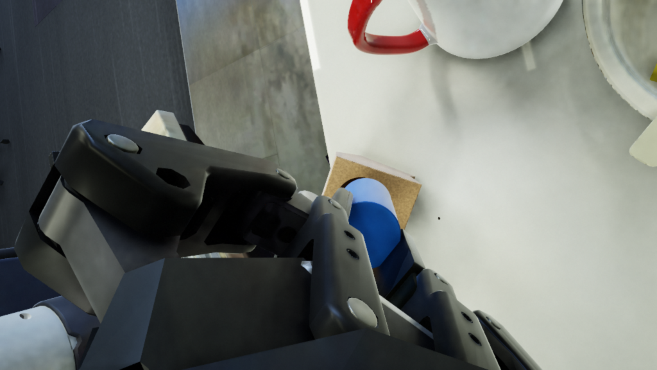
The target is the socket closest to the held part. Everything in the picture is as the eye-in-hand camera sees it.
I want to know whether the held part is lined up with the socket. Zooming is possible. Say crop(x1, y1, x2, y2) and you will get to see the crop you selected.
crop(300, 130, 420, 250)
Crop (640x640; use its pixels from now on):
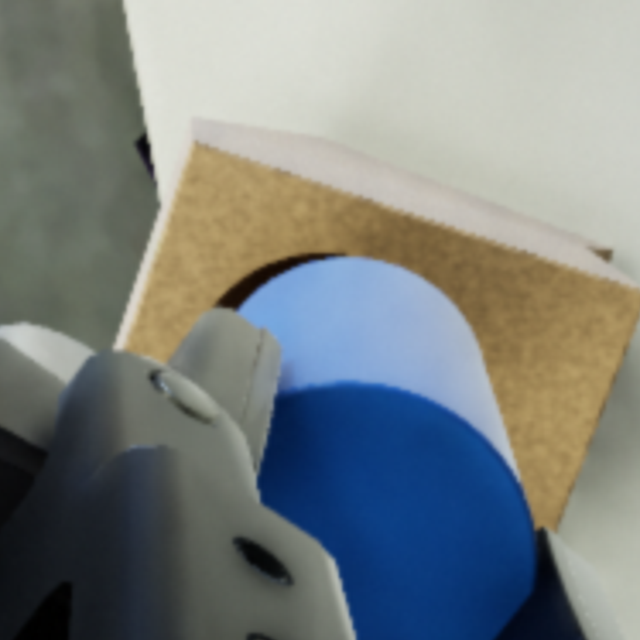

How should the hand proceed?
Tilt the held part's rear end 5° right, pivoting on its leading end. Shift the held part 1.7 mm left and 2.8 mm toward the bottom of the picture. Then guide it straight in.

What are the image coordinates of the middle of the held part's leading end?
(347, 389)

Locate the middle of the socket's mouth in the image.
(320, 382)

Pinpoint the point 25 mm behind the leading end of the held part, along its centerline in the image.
(348, 452)

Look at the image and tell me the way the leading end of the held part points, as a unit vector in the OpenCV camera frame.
[0.10, -0.19, 0.98]

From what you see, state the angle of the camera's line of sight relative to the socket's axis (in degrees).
14

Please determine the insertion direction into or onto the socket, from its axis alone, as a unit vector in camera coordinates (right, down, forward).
[0.02, -0.18, 0.98]

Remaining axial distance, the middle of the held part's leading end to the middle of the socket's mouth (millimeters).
Can't tell exactly from nearly end-on: probably 10 to 33 mm. A side view would settle it.

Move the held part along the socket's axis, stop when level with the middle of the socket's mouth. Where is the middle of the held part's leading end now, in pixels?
(335, 359)
